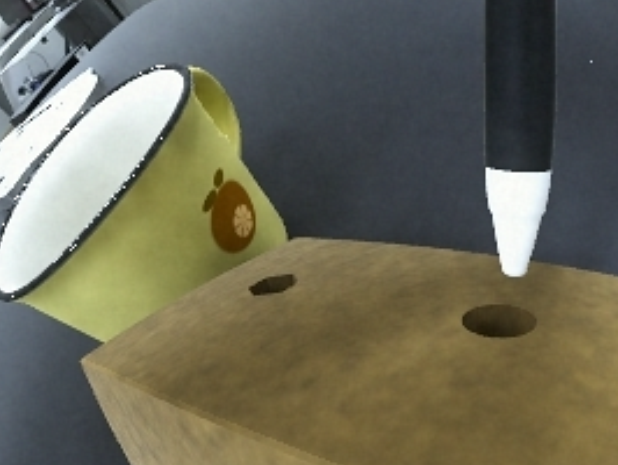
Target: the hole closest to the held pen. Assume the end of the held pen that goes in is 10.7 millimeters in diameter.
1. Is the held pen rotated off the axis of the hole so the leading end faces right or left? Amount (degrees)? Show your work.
Leading end at (514, 272)
30 mm back along its center line: (520, 94)
If it were straight, that would be at (516, 94)
The difference has a component of 3.7 px right
At about 6.71 px/mm, that's 3.7 / 6.71 = 0.6 mm
Its back end leans asin(0.6 / 30) = 1° that way, so its leading end points left
So: Left, 1 degree

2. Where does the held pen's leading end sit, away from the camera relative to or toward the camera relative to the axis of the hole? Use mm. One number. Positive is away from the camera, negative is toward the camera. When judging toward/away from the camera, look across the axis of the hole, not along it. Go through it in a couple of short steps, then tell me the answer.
Leading end at (514, 272), hole at (499, 320)
Gap along the axis ≈ 7.4 mm
Pushed straight in, it lands at (512, 312)
Its miss has a component of 8.5 px away from the camera
Scale that way ≈ 2.48 px/mm
Offset = 8.5 / 2.48 = 3.4 mm
So: 3.4
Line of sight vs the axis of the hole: 64 degrees
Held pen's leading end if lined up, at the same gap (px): (500, 279)
